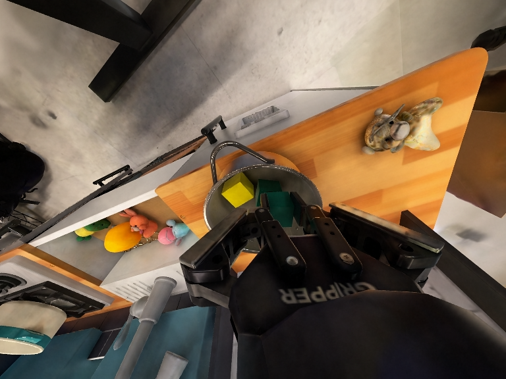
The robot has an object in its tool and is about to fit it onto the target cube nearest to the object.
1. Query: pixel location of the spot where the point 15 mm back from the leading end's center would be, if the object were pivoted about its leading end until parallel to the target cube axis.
(277, 209)
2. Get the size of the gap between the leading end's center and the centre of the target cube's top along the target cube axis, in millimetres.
4.4
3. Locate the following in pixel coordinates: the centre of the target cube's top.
(269, 201)
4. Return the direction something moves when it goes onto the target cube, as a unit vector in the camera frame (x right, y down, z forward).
[-0.02, -0.54, 0.84]
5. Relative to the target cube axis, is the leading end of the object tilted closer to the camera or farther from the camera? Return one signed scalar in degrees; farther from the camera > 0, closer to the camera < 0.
+2
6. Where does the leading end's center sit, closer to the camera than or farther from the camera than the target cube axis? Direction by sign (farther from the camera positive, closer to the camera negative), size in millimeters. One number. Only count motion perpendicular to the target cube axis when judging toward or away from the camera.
-0.6
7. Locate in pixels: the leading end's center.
(275, 201)
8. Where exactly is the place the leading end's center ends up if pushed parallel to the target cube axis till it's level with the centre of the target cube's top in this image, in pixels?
(274, 199)
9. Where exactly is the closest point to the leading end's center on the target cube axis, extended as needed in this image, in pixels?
(269, 203)
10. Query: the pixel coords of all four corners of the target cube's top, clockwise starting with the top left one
(259, 190), (283, 192), (277, 210), (255, 208)
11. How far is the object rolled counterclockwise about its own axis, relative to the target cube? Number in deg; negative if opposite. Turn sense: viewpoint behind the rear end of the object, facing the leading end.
+9
